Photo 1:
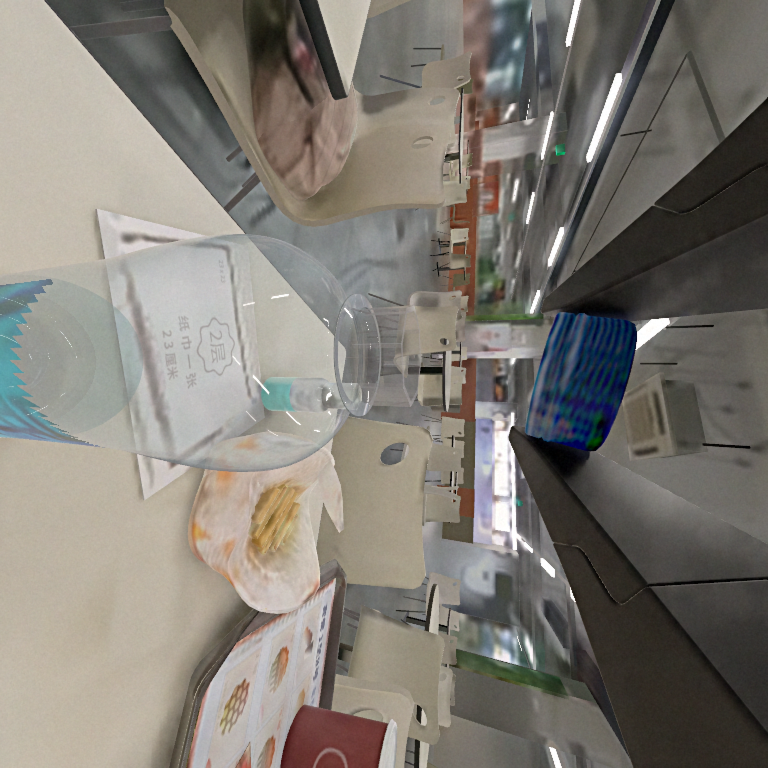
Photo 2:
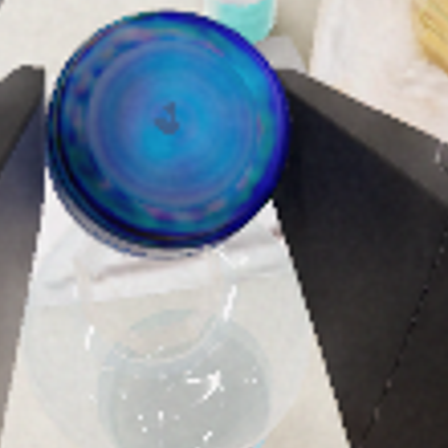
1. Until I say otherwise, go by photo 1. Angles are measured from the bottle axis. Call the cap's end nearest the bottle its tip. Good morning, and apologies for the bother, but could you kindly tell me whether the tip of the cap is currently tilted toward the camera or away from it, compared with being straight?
Away
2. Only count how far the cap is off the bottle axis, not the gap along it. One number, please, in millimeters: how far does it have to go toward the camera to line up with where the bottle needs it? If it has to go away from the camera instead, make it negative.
+7.0 mm
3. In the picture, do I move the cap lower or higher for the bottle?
Move it higher in the picture.
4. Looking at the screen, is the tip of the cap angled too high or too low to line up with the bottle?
Too high
